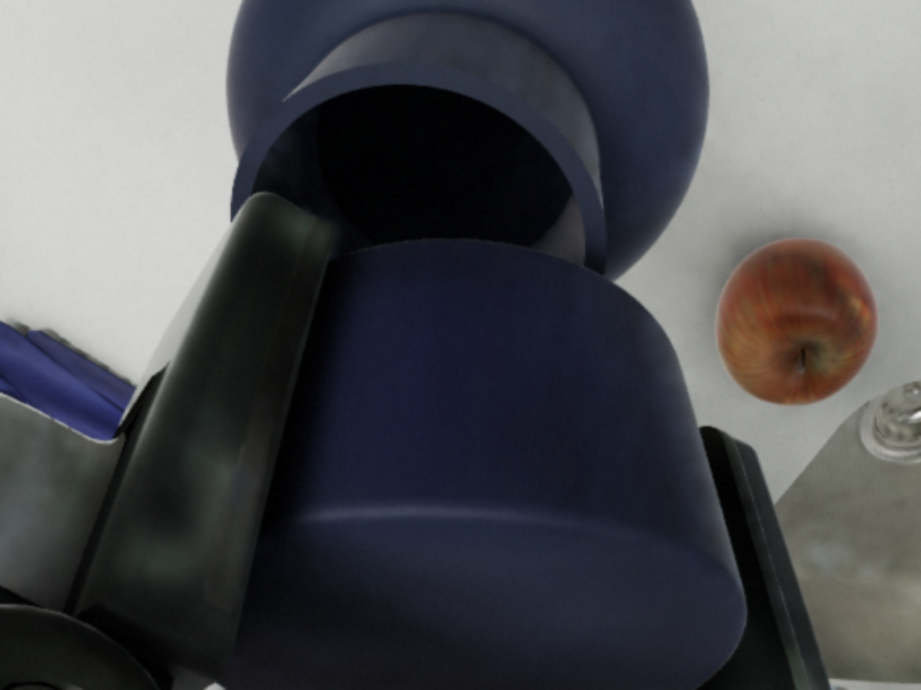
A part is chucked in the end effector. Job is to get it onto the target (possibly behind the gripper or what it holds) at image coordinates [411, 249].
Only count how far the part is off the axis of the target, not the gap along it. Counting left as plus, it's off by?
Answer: -7.8 mm
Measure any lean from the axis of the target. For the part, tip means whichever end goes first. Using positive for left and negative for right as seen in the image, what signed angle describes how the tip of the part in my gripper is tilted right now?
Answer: 6.9°
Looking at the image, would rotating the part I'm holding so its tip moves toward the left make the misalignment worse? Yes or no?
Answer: Yes
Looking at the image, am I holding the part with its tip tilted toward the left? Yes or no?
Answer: Yes
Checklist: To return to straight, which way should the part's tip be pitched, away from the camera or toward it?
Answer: The tip should be pitched 5.2° away from the camera.
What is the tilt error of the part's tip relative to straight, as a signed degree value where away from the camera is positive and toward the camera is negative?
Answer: -5.2°
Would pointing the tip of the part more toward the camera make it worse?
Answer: Yes
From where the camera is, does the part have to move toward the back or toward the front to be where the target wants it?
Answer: front
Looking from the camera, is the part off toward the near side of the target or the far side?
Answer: Far side
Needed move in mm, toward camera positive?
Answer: 12.0 mm
